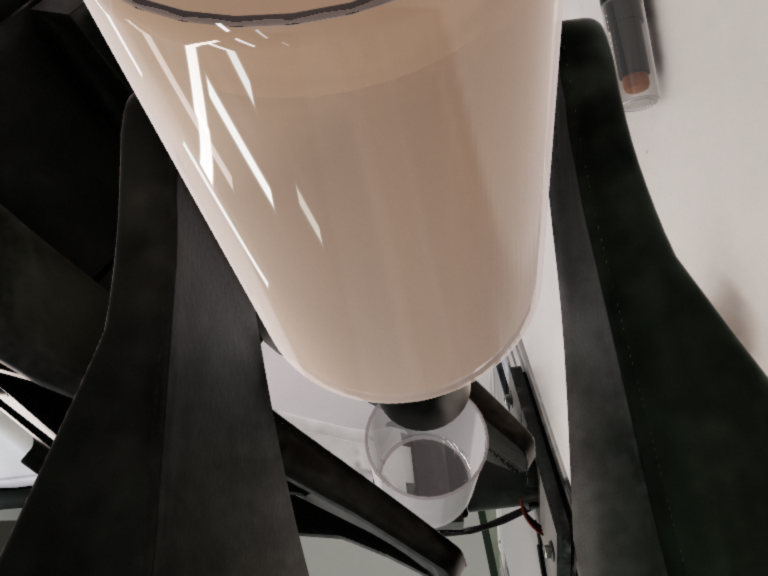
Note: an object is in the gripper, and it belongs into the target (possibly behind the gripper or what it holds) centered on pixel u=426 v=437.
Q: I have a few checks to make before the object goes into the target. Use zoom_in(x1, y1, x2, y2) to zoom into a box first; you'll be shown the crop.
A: zoom_in(230, 160, 580, 510)
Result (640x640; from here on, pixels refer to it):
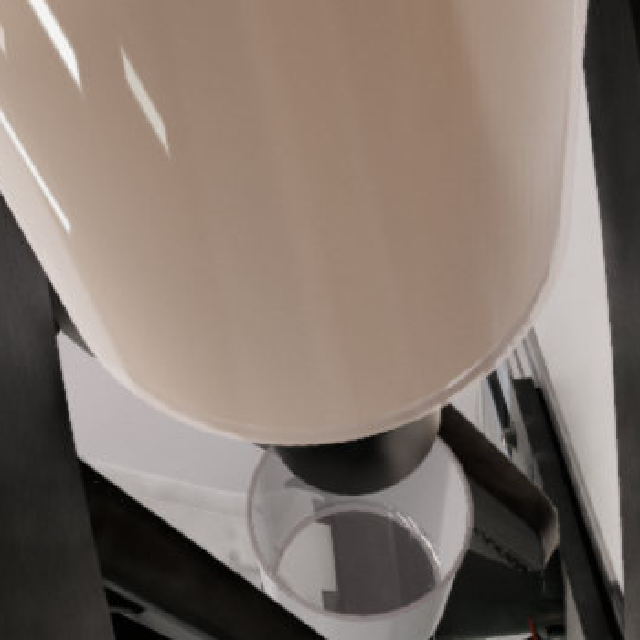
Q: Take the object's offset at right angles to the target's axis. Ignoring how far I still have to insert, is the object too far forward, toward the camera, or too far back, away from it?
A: It's too far back.
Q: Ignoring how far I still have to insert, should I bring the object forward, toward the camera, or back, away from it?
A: I should bring it forward.
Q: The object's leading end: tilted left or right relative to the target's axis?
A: right
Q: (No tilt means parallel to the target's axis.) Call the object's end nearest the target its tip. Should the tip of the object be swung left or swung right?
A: It should be swung left.
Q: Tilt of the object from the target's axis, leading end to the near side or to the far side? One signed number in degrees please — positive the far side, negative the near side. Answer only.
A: 1
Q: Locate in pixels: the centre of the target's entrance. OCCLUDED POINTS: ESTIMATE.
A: (359, 508)
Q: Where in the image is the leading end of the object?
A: (355, 419)
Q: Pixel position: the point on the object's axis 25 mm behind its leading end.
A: (328, 297)
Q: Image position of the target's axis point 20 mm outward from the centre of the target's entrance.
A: (363, 428)
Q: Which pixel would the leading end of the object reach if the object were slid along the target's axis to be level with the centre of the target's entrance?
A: (353, 464)
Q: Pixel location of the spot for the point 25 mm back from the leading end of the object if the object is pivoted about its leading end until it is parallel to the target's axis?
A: (360, 293)
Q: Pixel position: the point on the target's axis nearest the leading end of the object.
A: (361, 465)
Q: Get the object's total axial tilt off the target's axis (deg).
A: 6°
